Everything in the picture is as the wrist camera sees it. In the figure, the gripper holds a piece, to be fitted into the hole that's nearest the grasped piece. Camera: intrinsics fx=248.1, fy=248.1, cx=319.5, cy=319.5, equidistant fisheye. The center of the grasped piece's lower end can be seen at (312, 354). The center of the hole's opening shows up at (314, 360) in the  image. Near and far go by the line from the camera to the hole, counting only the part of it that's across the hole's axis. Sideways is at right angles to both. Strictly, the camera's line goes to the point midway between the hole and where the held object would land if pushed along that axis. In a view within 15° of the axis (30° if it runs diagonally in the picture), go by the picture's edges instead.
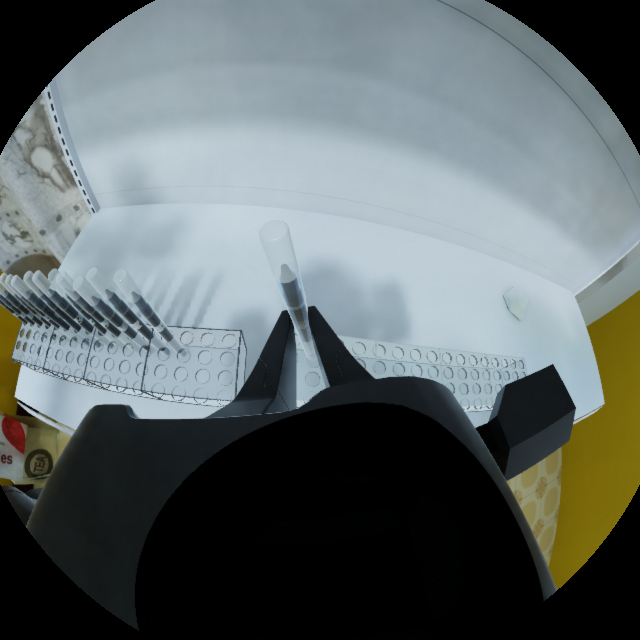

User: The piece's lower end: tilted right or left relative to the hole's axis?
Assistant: Right
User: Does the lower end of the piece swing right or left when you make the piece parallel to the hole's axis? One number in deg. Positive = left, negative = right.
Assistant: +11
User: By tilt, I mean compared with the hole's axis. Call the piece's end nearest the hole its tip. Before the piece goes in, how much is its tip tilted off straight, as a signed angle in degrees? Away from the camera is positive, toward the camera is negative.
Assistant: +7°
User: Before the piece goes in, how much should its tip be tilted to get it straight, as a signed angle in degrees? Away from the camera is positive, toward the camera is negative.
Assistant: -7°
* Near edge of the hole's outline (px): (311, 366)
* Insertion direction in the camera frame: [-0.16, 0.45, 0.88]
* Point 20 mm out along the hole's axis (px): (318, 352)
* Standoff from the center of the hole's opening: 7.8 mm
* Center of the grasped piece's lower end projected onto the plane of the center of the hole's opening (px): (311, 357)
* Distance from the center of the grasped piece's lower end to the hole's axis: 3.2 mm
